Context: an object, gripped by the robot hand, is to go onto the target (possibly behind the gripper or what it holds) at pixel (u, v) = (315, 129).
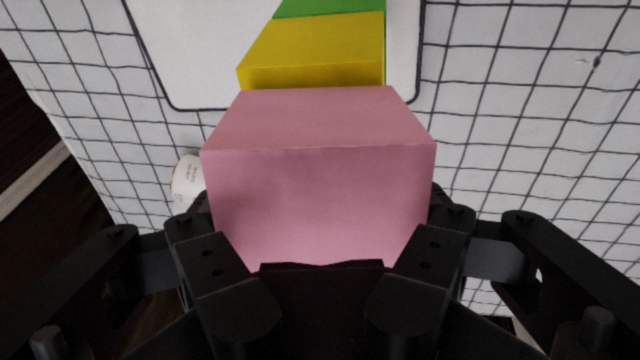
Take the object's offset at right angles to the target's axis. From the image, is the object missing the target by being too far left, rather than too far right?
No

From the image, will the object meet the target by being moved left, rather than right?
Yes

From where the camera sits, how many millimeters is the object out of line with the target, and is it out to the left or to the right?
4.9 mm, to the right

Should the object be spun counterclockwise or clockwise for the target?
Counterclockwise

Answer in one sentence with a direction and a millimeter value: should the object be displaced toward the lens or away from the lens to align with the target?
It should be displaced 4.7 mm toward the lens.

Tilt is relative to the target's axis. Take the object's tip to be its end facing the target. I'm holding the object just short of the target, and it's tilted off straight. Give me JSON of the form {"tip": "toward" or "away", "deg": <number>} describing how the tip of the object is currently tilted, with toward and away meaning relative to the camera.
{"tip": "away", "deg": 16}

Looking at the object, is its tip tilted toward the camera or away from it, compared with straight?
away

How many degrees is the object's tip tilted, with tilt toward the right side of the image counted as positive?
-6°

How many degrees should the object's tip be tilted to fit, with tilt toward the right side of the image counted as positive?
6°

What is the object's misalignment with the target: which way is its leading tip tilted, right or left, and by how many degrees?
Left, 6 degrees
